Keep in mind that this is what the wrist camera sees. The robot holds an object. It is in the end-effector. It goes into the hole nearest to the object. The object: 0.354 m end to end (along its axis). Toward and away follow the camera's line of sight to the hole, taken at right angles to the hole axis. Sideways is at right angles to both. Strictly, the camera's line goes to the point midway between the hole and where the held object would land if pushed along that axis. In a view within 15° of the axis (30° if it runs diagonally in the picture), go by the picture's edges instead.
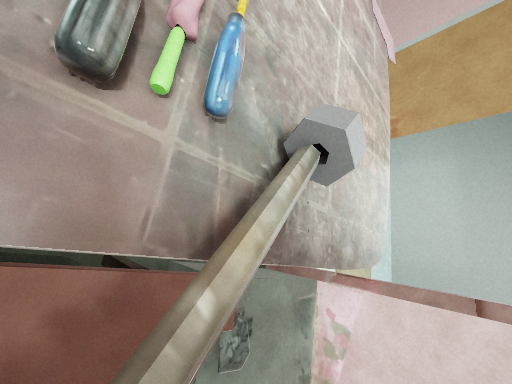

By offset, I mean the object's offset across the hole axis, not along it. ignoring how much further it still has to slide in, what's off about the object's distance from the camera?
it's too far

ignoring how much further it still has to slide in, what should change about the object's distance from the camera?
make it closer

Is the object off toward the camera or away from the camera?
away from the camera

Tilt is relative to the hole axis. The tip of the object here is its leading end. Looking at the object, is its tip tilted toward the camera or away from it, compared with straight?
away

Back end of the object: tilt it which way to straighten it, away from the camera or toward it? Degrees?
Away from the camera, 7°

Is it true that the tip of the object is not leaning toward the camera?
Yes

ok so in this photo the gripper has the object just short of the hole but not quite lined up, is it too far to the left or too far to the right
too far to the left

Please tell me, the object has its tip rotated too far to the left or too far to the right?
Too far to the left.

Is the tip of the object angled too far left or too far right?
Too far left
